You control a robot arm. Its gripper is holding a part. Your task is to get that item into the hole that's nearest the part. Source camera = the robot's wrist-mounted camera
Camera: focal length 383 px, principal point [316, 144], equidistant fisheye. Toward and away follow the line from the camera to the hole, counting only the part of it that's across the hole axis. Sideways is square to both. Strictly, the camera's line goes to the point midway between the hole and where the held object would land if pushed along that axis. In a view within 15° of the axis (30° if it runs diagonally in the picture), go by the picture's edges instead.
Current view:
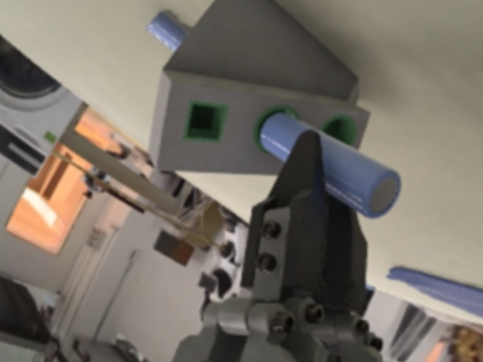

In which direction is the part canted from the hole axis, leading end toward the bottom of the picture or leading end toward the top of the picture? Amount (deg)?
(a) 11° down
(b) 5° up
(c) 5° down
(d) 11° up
c
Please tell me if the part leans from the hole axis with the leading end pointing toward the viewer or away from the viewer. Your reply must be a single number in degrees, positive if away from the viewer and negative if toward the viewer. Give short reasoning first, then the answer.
If it were straight, the part would be seen about 34° from end-on
It's seen about 38° from end-on
Its rear end leans 38 - 34 = 4° away from the viewer, so its leading end points toward the viewer
So: -4
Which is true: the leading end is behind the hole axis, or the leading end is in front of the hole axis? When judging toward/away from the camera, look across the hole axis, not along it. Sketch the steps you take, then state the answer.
Leading end at [276, 132], hole at [277, 130]
Gap along the axis ≈ 6.8 mm
Pushed straight in, it lands at [270, 126]
Its miss has a component of 7.9 px toward the viewer
Scale that way ≈ 1.82 px/mm
Offset = 7.9 / 1.82 = 4.3 mm
So: In front
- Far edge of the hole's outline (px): [291, 141]
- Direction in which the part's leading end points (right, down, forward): [-0.60, -0.34, 0.72]
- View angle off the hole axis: 34°
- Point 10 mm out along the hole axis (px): [287, 138]
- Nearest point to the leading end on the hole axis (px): [284, 135]
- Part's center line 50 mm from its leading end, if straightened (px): [341, 184]
